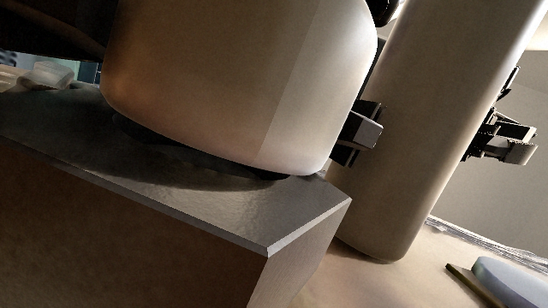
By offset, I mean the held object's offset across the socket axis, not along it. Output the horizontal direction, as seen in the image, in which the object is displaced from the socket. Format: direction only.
right
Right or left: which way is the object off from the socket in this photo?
It's off to the right.
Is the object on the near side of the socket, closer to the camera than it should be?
Yes
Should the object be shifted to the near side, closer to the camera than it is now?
No
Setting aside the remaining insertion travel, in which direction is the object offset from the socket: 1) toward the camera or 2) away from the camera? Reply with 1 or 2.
1
